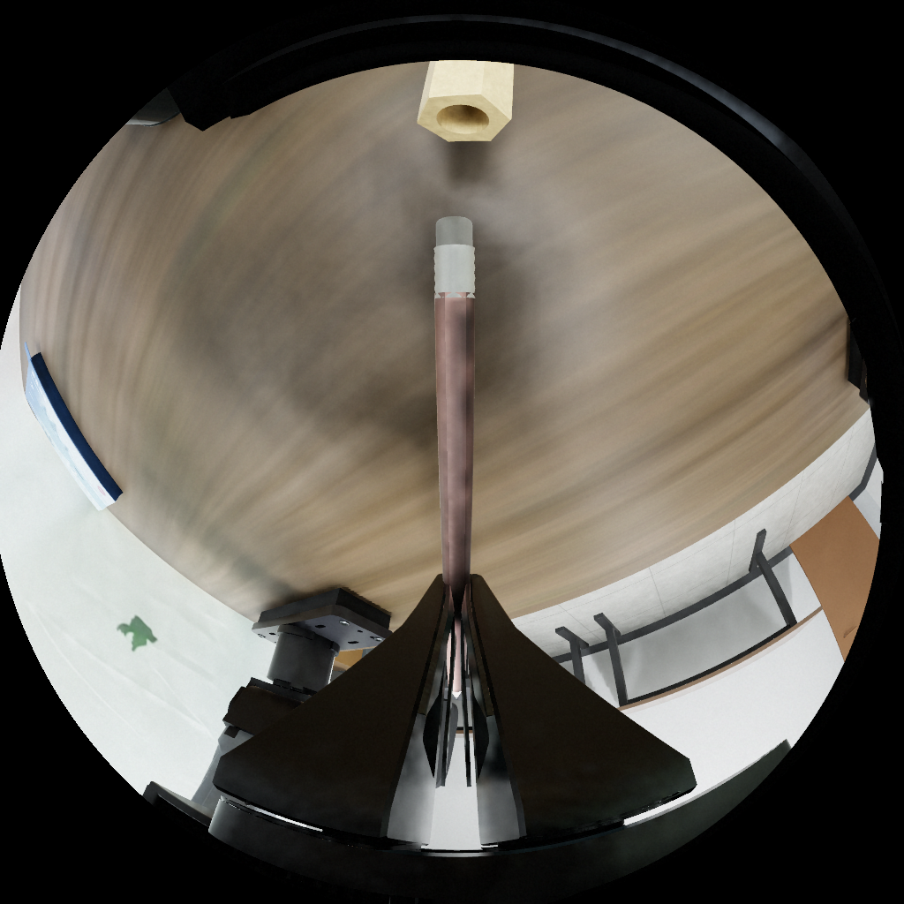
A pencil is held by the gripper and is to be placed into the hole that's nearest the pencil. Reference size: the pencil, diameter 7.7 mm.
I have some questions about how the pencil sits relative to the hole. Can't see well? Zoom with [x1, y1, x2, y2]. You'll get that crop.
[300, 50, 670, 420]
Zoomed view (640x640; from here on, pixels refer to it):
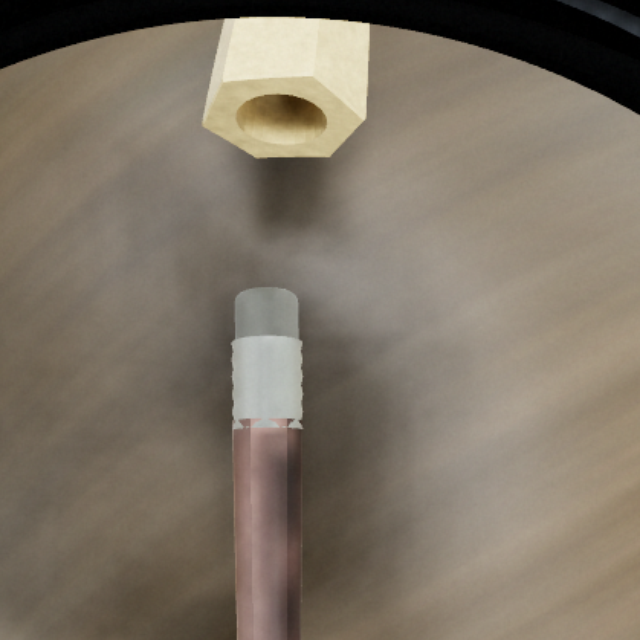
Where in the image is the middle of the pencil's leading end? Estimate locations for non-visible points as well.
[266, 293]
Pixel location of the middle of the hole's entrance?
[281, 120]
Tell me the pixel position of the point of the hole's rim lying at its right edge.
[327, 125]
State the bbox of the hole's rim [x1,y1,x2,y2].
[235, 93, 327, 144]
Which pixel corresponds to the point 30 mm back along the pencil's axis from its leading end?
[268, 551]
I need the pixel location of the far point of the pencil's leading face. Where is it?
[264, 301]
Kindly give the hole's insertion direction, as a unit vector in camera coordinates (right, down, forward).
[0.09, -0.94, -0.32]
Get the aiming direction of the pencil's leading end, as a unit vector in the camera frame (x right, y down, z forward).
[-0.01, -0.91, -0.42]
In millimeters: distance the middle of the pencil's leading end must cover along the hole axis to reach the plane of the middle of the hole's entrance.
26.9 mm
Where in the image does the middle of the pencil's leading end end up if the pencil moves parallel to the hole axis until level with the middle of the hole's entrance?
[286, 120]
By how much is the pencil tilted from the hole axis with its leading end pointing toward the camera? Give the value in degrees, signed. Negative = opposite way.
+6.1
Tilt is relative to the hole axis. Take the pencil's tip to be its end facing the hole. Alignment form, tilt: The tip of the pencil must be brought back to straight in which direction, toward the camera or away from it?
The tip must be brought back 6.1° away from the camera.
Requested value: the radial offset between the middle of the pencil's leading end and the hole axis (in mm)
0.6 mm
